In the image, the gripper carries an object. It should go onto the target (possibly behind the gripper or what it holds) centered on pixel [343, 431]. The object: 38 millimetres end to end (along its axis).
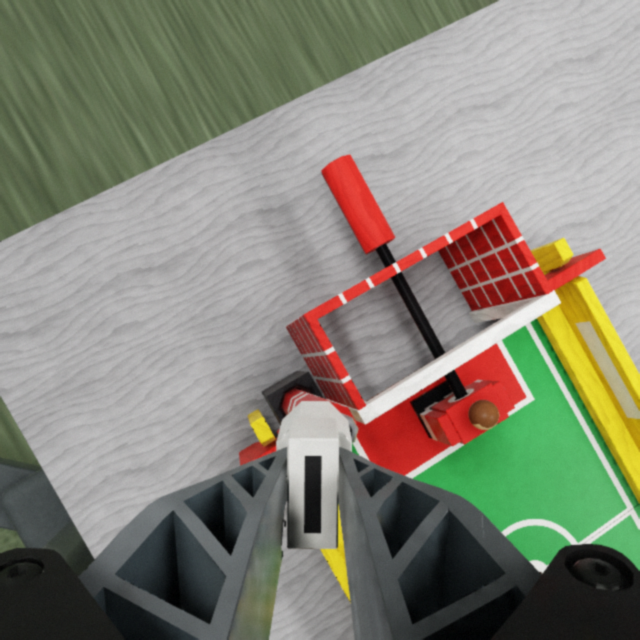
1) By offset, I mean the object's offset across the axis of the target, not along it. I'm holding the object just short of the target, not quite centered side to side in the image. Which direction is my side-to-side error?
Leftward.
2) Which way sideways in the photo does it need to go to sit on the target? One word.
right
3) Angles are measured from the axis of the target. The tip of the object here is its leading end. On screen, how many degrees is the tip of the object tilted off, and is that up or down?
9°, up
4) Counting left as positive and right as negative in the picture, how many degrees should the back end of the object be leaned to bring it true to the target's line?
-9°
